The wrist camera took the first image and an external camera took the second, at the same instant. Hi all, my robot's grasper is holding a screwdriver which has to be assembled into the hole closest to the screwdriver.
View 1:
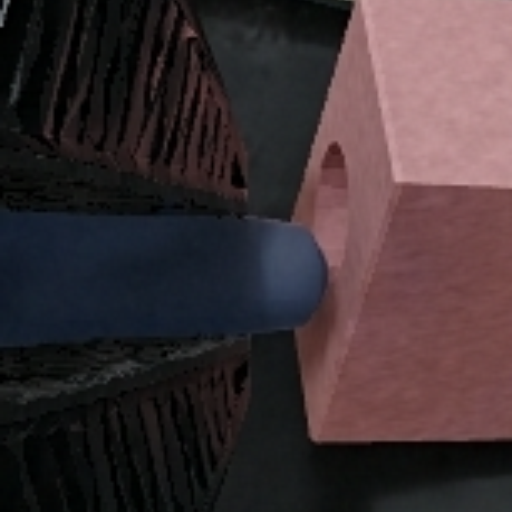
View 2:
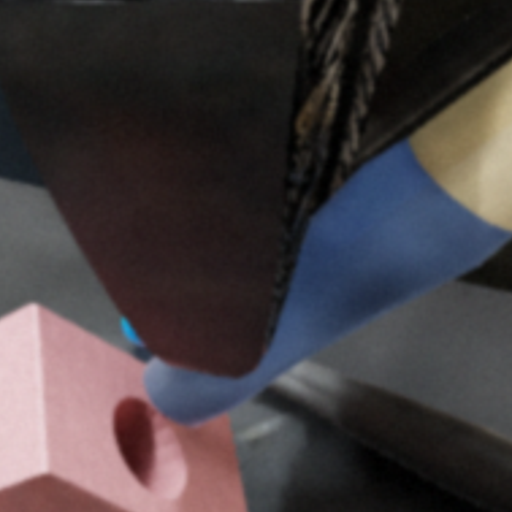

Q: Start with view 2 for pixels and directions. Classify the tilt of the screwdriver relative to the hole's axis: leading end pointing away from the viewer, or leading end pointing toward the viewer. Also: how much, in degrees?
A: Away, 3 degrees
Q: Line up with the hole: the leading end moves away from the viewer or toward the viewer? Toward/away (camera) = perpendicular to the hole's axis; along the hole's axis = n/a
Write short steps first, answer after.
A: View 2: leading end at [162, 402], hole at [150, 446]
View 1: leading end at [318, 276], hole at [331, 212]
Let g be the gap along the axis, d the offset away from view 2's camera, and s the offset downward in view 2
s ≈ -4.4 mm
In view 2 it looks 3.8 mm out along the axis: 0.85 g + 0.53 d + 0.01 s = 3.8
In view 1 it looks 5.7 mm across the axis (down is positive): 0.96 d - 0.27 s = 5.7
Solving: g = 1.6 mm, d = 4.7 mm
=> Toward
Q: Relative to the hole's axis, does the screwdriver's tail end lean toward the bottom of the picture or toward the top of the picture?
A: Up
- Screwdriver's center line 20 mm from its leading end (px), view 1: [91, 275]
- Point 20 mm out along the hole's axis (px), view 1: [96, 204]
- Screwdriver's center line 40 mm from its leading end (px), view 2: [429, 207]
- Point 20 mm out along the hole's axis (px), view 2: [298, 394]
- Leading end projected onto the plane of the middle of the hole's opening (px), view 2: [152, 406]
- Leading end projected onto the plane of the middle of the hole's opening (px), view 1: [336, 276]
